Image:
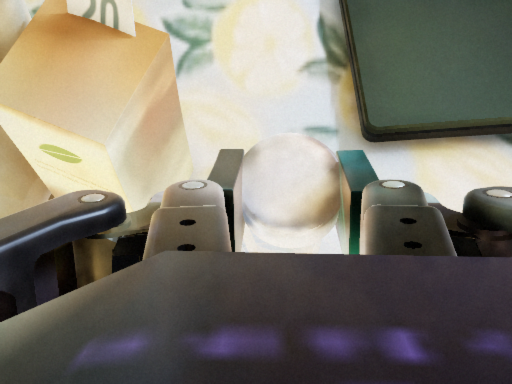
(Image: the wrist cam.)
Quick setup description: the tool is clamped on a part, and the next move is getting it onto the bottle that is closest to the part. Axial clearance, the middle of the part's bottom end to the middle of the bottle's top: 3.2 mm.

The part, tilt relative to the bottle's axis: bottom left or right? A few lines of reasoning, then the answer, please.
Bottom at [290, 200]
10 mm back along its center line: [290, 186]
If it were straight, that would be at [292, 184]
The difference has a component of 1.6 px left
At about 3.85 px/mm, that's 1.6 / 3.85 = 0.4 mm
Its upper end leans asin(0.4 / 10) = 2° that way, so its bottom points right
=> right
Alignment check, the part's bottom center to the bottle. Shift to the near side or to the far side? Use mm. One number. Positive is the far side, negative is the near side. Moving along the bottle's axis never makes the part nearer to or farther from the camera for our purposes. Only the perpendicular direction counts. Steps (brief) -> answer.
Bottom at [290, 200], bottle at [282, 220]
Gap along the axis ≈ 3.2 mm
Pushed straight on, it lands at [289, 204]
Its miss has a component of 16.8 px to the far side
Scale that way ≈ 3.3 px/mm
Offset = 16.8 / 3.3 = 5.1 mm
=> -5.1
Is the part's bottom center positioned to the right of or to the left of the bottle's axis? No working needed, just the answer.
right
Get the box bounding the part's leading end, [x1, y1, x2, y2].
[238, 153, 341, 249]
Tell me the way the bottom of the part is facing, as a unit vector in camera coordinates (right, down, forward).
[0.04, 0.36, 0.93]
